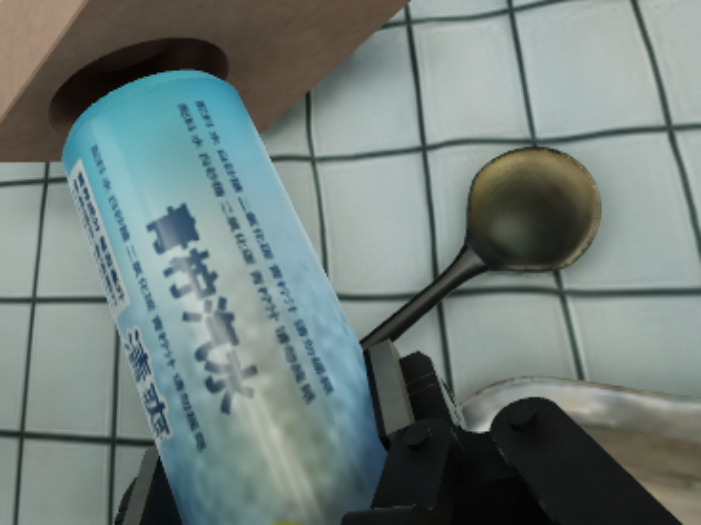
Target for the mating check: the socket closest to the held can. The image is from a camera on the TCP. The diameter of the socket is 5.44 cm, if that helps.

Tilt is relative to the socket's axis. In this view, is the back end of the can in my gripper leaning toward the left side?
No
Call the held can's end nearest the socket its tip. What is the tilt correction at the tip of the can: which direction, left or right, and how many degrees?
Right, 3°
